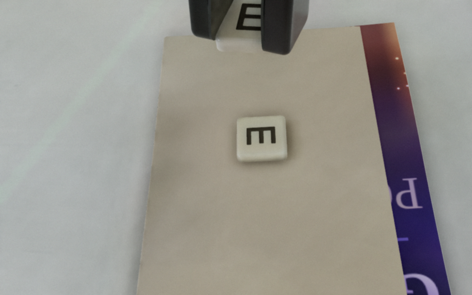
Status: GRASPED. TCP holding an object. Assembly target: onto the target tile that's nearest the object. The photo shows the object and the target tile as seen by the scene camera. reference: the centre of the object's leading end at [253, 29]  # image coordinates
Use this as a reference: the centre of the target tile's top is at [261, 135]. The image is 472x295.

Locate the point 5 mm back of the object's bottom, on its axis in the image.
[252, 17]

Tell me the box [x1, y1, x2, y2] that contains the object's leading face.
[215, 6, 289, 55]

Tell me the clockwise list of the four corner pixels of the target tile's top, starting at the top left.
[236, 116], [285, 113], [287, 154], [236, 157]

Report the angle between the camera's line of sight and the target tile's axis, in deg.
36.0

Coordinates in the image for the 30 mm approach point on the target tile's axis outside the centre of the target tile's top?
[256, 83]

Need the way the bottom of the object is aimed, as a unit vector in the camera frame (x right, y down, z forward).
[0.10, 0.56, 0.82]

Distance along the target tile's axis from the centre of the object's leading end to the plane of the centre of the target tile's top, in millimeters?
58.7 mm

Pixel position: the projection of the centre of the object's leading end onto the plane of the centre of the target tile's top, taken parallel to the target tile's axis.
[263, 143]

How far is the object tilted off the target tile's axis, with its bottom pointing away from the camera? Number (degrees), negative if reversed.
0.1

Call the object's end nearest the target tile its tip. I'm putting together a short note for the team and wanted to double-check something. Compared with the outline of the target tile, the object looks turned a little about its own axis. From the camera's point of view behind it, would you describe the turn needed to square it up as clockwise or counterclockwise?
Counterclockwise

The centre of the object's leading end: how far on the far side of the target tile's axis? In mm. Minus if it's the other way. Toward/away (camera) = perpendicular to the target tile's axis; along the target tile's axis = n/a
-3.9

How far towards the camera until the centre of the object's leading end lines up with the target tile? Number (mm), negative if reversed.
-3.9

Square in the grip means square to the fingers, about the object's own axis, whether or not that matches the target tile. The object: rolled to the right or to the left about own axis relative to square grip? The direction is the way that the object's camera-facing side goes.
Right
